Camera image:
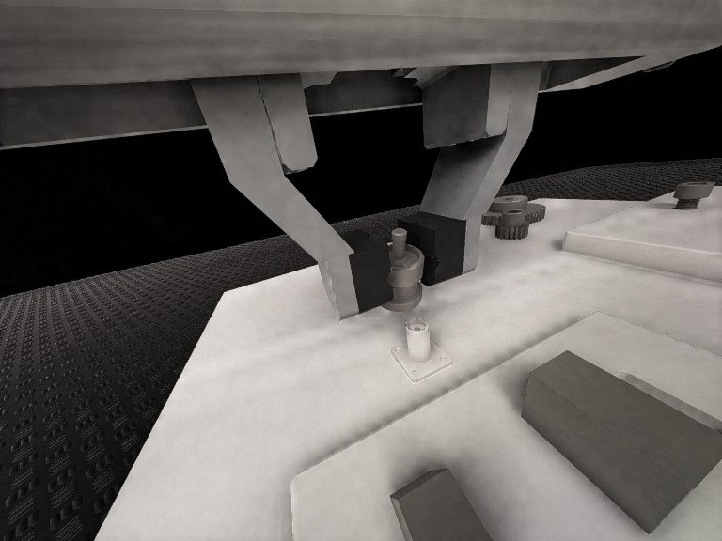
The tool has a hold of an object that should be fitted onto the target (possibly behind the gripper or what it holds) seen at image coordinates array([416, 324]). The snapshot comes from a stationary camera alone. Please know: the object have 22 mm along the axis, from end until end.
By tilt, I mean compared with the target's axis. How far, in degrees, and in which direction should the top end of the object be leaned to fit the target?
7° to the left
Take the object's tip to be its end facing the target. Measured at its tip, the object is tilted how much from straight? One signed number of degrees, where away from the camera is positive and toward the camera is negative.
+12°
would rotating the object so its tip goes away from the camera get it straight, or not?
no
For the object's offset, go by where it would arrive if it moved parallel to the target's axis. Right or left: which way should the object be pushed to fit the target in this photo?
It should be pushed to the right.
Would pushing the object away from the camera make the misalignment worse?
No
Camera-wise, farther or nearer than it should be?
Nearer
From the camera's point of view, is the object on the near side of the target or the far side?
The near side.
